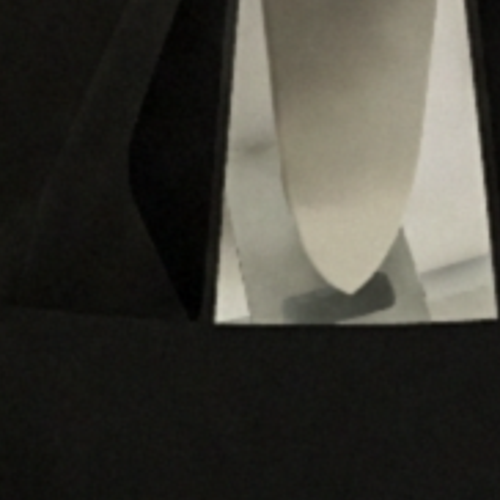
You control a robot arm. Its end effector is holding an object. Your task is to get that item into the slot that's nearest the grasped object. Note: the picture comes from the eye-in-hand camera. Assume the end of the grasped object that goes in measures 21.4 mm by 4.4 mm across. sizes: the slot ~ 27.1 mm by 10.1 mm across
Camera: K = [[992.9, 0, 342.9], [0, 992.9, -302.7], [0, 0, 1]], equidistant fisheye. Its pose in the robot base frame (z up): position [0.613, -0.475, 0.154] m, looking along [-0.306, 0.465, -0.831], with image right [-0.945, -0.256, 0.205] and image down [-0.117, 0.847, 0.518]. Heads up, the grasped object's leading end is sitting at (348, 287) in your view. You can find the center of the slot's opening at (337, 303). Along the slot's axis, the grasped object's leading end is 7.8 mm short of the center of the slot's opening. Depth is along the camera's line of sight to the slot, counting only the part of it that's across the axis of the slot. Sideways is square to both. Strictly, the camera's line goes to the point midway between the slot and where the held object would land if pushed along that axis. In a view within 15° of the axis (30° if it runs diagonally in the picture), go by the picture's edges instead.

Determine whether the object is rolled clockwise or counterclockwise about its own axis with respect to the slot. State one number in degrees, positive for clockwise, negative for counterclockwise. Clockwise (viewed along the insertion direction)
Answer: 3
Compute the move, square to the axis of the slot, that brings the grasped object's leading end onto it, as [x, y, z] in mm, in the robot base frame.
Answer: [3.7, 1.7, 0.0]
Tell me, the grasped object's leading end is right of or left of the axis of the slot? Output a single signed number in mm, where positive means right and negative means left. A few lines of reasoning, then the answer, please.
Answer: Leading end at (348, 287), slot at (337, 303)
Gap along the axis ≈ 7.8 mm
Pushed straight in, it lands at (354, 299)
Its miss has a component of 16.7 px right
Scale that way ≈ 4.2 px/mm
Offset = 16.7 / 4.2 = 4.0 mm
So: 4.0
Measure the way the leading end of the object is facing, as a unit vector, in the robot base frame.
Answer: [-0.27, 0.96, -0.05]
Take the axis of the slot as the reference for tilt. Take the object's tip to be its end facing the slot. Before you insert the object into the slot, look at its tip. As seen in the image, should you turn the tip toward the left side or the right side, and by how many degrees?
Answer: The right side, 9 degrees
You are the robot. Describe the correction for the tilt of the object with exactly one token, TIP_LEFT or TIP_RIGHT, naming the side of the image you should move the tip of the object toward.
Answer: TIP_RIGHT
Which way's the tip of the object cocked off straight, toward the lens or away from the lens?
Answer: Away
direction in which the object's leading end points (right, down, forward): [0.00, 0.82, 0.57]
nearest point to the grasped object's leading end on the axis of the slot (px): (331, 292)
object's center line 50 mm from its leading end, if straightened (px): (303, 194)
